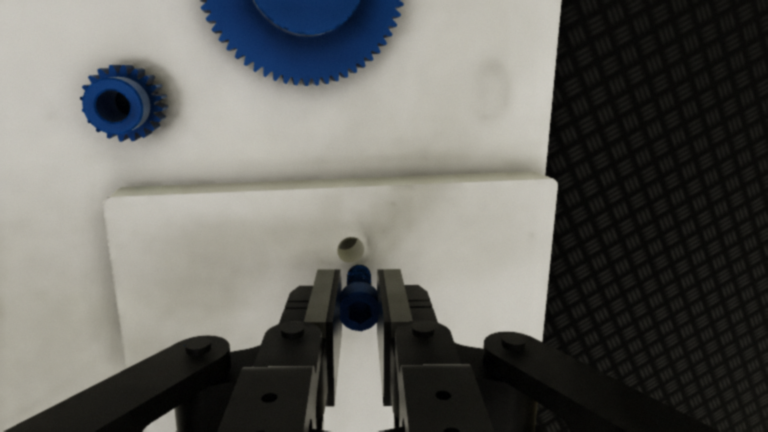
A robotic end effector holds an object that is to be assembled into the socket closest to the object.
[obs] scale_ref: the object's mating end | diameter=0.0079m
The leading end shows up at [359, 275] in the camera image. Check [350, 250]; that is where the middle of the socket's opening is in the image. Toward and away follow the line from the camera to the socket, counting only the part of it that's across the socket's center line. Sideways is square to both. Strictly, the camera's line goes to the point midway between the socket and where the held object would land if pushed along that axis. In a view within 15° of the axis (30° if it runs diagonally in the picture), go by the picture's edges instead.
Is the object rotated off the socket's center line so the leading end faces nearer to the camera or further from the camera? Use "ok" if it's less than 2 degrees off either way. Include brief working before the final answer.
Leading end at [359, 275]
20 mm back along its center line: [359, 300]
If it were straight, that would be at [370, 299]
The difference has a component of 3.9 px nearer to the camera
At about 2.99 px/mm, that's 3.9 / 2.99 = 1.3 mm
Its tail end leans asin(1.3 / 20) = 4° that way, so its leading end points further from the camera
Answer: further
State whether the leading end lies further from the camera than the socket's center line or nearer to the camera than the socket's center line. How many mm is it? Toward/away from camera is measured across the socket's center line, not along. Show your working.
Leading end at [359, 275], socket at [350, 250]
Gap along the axis ≈ 3.7 mm
Pushed straight in, it lands at [357, 270]
Its miss has a component of 21.5 px further from the camera
Scale that way ≈ 2.71 px/mm
Offset = 21.5 / 2.71 = 7.9 mm
Answer: further, 7.9 mm
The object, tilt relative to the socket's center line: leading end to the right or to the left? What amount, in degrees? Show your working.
Leading end at [359, 275]
20 mm back along its center line: [359, 300]
If it were straight, that would be at [370, 299]
The difference has a component of 10.3 px to the left
At about 3.35 px/mm, that's 10.3 / 3.35 = 3.1 mm
Its tail end leans asin(3.1 / 20) = 9° that way, so its leading end points to the right
Answer: right, 9 degrees
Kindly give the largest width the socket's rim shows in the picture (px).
27 px
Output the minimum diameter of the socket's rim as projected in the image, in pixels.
25 px
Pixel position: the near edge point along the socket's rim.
[345, 238]
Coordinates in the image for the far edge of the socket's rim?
[356, 261]
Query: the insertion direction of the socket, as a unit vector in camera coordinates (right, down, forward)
[-0.22, -0.27, 0.94]
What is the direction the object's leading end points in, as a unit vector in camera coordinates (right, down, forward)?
[-0.05, -0.27, 0.96]
